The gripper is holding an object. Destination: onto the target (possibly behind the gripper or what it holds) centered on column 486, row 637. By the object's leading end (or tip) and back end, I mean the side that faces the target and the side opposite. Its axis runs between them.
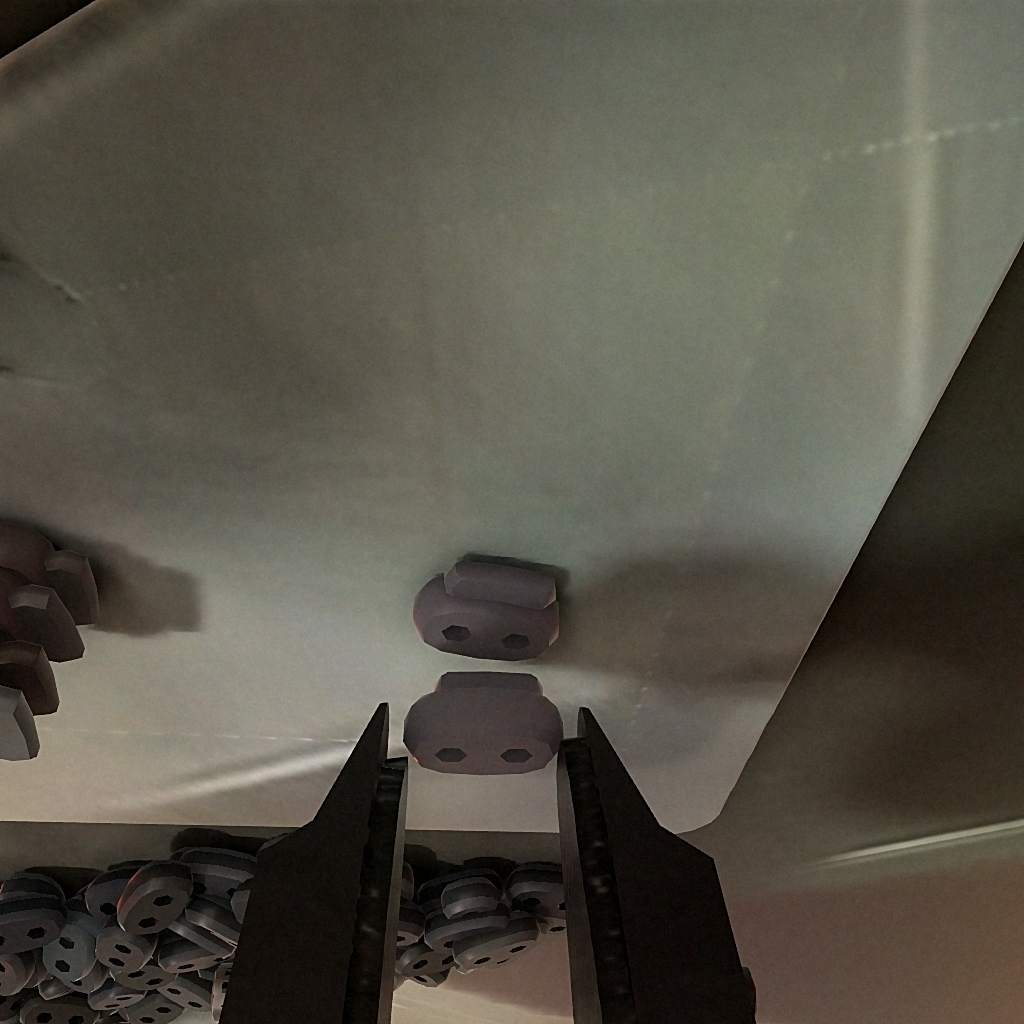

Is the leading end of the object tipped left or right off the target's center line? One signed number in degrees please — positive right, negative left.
-1

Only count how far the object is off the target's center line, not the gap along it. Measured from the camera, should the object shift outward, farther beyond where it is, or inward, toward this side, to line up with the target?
Inward

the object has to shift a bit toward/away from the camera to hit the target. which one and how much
toward, 2.0 mm

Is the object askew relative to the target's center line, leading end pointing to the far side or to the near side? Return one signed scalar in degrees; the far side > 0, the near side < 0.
1
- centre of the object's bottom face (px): [483, 709]
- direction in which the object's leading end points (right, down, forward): [-0.01, -0.76, 0.65]
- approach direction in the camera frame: [0.00, -0.77, 0.64]
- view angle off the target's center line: 57 degrees
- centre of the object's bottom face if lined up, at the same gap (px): [485, 702]
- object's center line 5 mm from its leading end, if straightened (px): [483, 741]
